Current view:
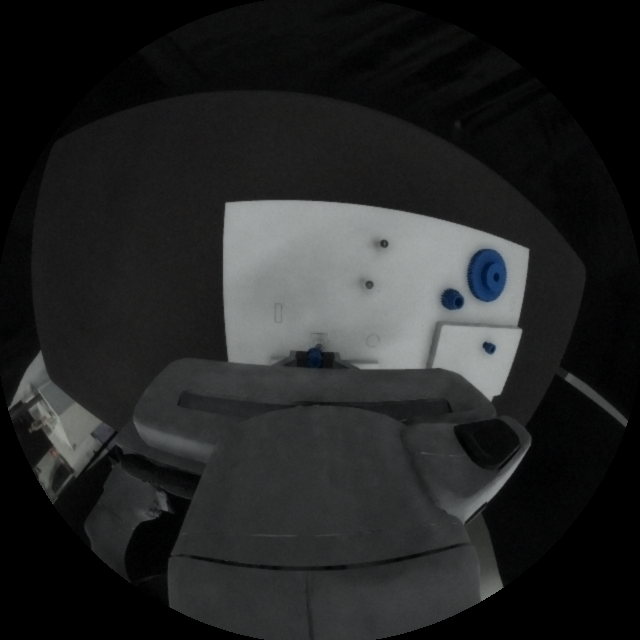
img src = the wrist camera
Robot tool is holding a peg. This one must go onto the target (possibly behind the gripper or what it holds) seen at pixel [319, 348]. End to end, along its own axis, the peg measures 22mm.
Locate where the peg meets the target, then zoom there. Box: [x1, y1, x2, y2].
[260, 300, 360, 400]
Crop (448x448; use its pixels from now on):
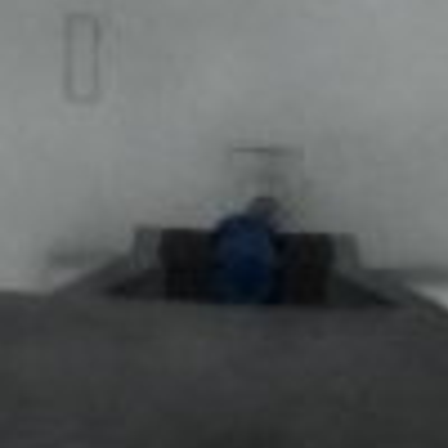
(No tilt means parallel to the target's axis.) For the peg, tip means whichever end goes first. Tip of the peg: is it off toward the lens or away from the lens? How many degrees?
Toward the lens, 4°
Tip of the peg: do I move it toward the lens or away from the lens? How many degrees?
Away from the lens, 4°
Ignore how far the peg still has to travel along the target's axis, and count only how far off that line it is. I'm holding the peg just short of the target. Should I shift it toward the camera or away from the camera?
I should shift it away from the camera.
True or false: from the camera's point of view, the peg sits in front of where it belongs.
True
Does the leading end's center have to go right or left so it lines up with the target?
right
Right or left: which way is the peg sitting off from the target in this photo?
left
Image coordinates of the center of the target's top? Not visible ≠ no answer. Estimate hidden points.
[264, 215]
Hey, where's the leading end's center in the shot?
[244, 244]
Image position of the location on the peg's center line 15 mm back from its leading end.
[245, 284]
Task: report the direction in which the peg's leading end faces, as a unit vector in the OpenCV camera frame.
[-0.03, -0.35, 0.94]
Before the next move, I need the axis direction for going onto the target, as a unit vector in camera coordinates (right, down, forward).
[-0.02, -0.28, 0.96]
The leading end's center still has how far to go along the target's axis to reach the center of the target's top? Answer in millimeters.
19 mm
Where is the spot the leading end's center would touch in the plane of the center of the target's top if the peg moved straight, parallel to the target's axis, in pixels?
[244, 206]
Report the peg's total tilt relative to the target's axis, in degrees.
4
